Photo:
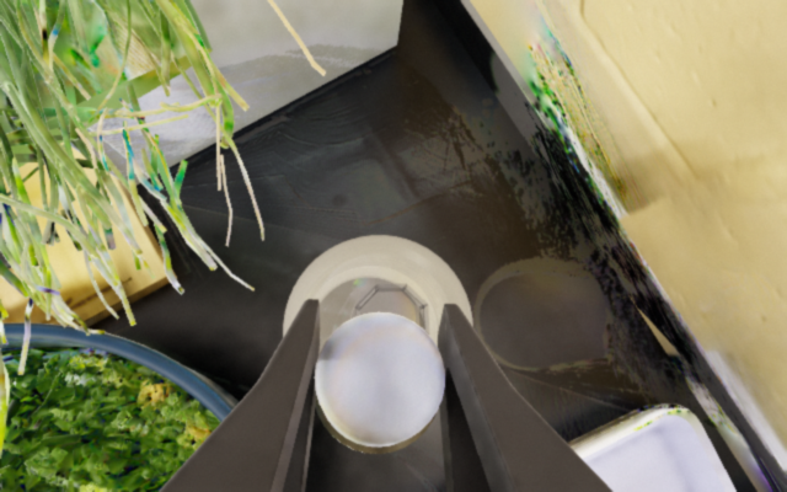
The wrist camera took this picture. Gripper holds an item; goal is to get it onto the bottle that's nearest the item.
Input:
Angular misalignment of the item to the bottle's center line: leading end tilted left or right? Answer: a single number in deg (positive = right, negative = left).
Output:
0.0
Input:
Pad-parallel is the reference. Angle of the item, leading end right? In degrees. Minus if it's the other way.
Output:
0.3
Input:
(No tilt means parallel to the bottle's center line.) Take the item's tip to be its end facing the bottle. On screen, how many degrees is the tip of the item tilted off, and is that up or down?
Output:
11.8°, down
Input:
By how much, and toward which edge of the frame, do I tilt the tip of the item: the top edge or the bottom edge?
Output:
11.8° toward the top edge
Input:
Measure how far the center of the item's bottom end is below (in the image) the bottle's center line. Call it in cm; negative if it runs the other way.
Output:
1.8
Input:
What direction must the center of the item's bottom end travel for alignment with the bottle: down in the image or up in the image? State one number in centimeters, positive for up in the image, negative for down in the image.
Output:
1.8
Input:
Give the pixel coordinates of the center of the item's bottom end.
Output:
(377,385)
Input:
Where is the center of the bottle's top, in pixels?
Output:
(392,320)
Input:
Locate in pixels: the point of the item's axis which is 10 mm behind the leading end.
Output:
(379,379)
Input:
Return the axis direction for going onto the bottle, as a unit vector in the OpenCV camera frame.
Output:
[-0.07, 0.18, 0.98]
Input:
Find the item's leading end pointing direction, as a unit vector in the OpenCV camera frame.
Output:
[-0.07, 0.37, 0.92]
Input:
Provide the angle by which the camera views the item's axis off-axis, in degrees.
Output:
7.9
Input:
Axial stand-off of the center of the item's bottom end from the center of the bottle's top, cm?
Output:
Unclear when looking along the axis: probably 1.9 to 3.8 cm. A look from the side would help.
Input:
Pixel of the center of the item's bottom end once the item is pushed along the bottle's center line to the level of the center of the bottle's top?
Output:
(372,377)
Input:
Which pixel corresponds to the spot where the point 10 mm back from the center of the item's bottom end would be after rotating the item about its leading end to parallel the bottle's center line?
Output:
(379,388)
